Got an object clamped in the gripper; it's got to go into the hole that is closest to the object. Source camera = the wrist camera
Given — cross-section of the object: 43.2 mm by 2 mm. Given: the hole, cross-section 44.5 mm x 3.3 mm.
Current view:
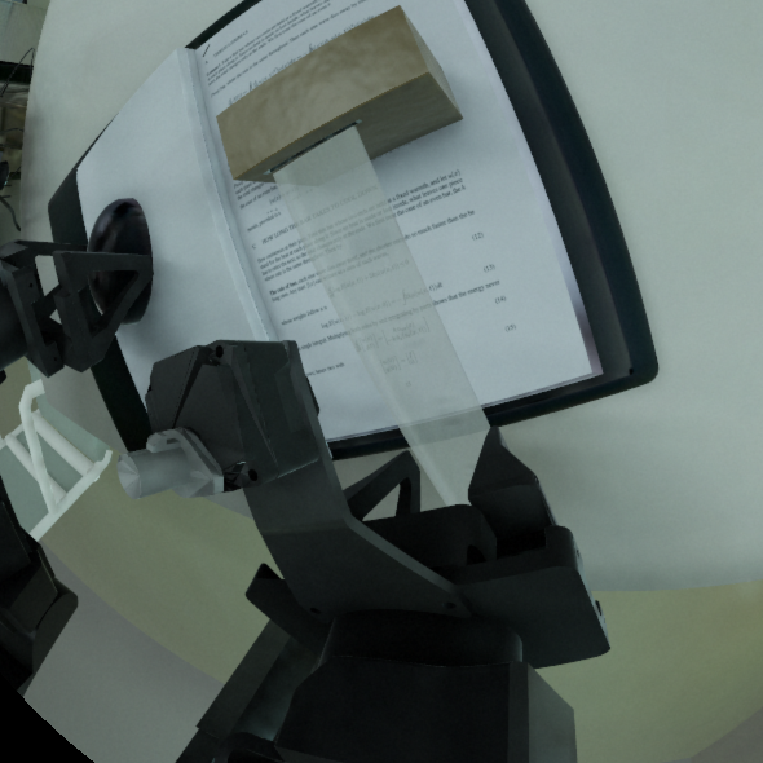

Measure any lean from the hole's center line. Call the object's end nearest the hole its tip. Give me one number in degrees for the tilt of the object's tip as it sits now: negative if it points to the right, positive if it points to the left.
+3.9°
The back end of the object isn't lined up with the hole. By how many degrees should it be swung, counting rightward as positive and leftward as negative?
-3.9°
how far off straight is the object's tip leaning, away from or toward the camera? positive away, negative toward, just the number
-7.4°
